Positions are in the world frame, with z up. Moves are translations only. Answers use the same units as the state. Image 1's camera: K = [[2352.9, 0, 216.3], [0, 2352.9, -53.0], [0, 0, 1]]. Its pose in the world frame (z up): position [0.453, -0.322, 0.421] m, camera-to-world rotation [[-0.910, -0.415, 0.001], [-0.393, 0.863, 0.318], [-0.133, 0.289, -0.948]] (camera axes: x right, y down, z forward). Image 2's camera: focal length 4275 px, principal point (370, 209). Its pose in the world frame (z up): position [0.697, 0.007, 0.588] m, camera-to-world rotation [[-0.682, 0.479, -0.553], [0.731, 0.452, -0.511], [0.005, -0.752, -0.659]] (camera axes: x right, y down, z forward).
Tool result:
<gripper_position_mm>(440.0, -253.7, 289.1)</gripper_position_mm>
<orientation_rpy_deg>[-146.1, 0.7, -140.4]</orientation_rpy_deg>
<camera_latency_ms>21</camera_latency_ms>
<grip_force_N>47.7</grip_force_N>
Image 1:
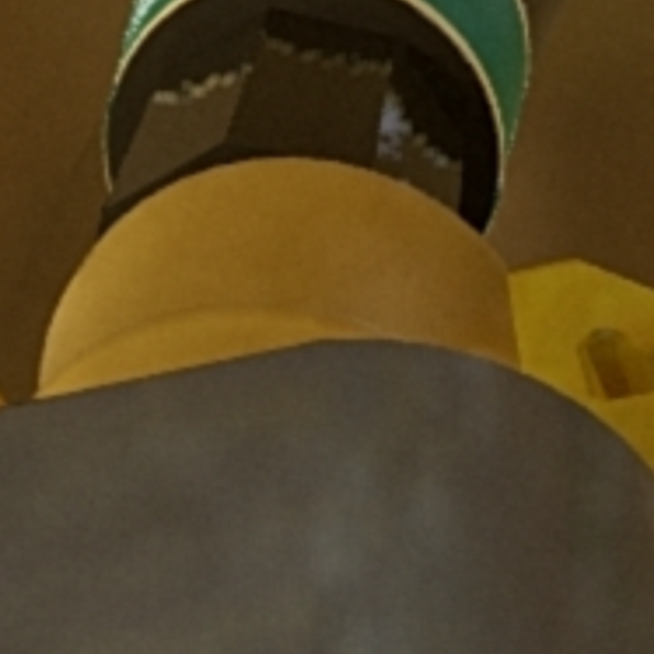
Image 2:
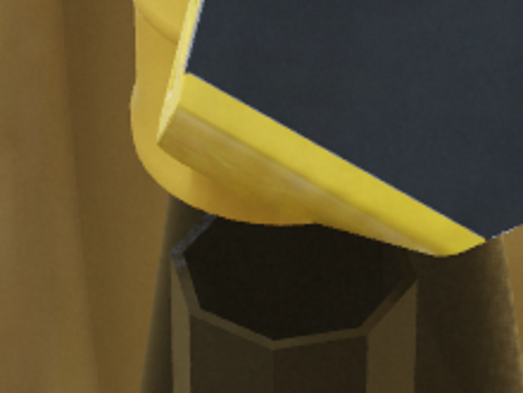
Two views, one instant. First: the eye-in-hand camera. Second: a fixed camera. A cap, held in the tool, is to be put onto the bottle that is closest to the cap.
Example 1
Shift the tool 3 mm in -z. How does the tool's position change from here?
(0.0, 0.0, -3.0)

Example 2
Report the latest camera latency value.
21 ms

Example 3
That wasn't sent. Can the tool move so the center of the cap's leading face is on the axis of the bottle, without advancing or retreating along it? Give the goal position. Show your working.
Now at (440.0, -253.7, 289.1)
Move by (2.9, 4.4, 0.0)
x: 440.0 + 2.9 = 442.9
y: -253.7 + 4.4 = -249.3
z: 289.1 + 0.0 = 289.1
So: (442.9, -249.3, 289.1)
